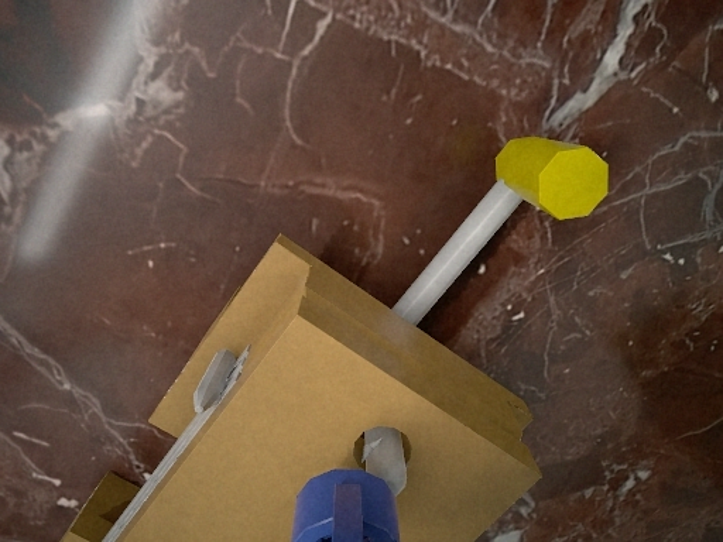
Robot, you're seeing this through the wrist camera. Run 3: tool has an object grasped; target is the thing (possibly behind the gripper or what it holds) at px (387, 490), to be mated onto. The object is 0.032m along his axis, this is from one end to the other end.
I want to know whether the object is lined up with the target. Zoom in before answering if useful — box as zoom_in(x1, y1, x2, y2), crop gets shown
zoom_in(250, 372, 420, 542)
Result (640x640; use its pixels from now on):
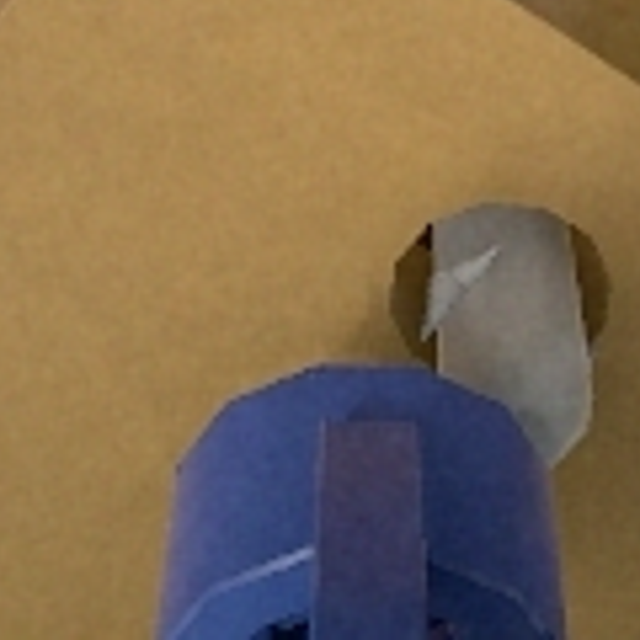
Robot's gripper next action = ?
Tilt the object's rear end 5.2 degrees closer to the camera, pivoting on its leading end. Move the object 9 mm right. Then push it straight on.
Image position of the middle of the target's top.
(519, 444)
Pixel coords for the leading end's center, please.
(363, 496)
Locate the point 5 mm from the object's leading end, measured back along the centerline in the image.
(362, 573)
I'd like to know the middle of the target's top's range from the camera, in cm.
12.0 cm
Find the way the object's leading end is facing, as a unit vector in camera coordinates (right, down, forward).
[-0.02, -0.41, 0.91]
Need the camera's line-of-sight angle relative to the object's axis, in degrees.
49.4 degrees
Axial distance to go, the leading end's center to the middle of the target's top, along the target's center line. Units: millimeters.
4 mm
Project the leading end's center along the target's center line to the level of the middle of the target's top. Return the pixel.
(364, 449)
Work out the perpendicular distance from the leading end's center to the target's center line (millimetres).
9 mm
